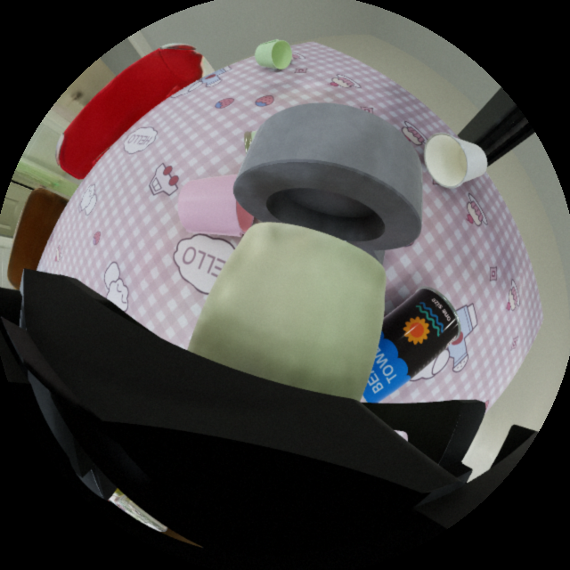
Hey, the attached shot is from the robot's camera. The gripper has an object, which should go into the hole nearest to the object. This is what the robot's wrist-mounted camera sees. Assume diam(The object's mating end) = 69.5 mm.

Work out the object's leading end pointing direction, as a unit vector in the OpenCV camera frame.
[0.33, -0.94, 0.01]
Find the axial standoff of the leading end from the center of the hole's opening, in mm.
26.5
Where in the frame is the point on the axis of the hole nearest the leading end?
(314, 262)
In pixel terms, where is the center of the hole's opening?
(324, 220)
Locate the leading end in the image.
(317, 251)
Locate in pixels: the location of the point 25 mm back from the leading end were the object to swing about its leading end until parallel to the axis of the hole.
(303, 308)
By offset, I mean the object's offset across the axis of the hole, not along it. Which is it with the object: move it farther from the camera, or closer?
Move it farther from the camera, 29.7 mm.
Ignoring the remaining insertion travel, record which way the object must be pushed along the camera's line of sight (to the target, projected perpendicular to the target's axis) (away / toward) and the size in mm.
Away, 29.7 mm
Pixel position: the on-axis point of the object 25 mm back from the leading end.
(298, 307)
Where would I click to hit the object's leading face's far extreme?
(314, 262)
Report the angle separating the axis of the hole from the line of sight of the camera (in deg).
69
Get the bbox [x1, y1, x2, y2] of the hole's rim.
[266, 187, 385, 241]
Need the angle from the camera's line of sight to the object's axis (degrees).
78
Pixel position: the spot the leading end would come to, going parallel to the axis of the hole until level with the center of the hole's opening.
(329, 198)
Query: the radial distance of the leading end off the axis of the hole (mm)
29.7
